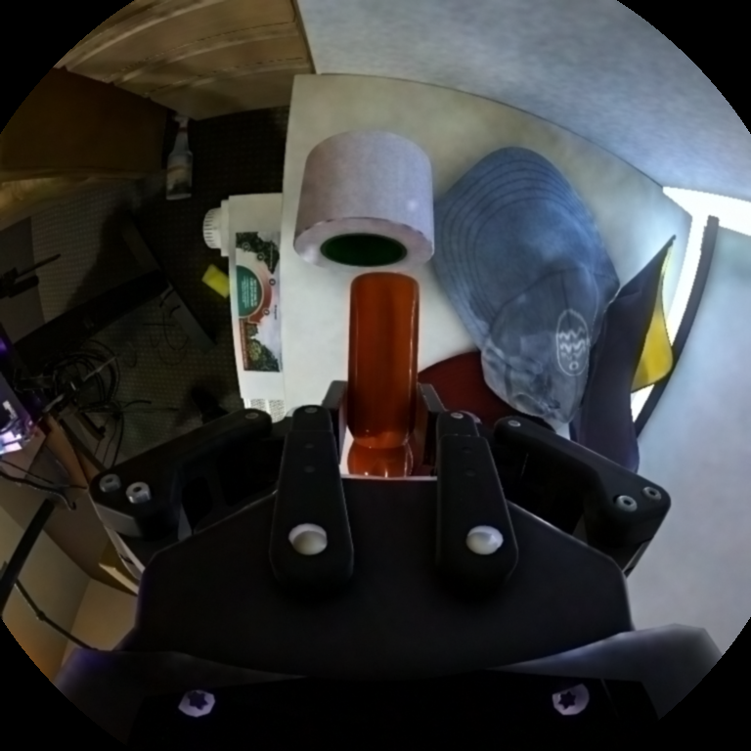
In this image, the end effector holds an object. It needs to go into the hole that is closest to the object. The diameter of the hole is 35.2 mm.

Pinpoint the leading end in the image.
[385, 277]

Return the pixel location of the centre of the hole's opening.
[363, 252]

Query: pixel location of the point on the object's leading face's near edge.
[387, 270]

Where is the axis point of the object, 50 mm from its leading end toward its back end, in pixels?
[382, 393]

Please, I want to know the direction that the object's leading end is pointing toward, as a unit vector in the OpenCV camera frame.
[0.03, -0.99, -0.10]

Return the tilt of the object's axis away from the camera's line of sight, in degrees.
77.4 degrees

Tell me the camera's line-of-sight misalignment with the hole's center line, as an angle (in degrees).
66.7 degrees

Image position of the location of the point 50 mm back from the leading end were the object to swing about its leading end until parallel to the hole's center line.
[381, 395]

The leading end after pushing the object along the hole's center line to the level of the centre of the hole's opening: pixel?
[386, 249]

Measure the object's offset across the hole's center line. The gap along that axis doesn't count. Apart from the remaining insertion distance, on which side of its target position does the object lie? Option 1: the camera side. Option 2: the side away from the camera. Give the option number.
1

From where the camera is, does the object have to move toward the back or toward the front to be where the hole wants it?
back

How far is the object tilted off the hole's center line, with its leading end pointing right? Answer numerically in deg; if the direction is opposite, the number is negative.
-0.6

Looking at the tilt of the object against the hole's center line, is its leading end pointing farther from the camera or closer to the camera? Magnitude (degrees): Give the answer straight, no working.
Closer, 6.1 degrees

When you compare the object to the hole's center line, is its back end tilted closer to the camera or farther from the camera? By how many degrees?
Farther, 6.1 degrees
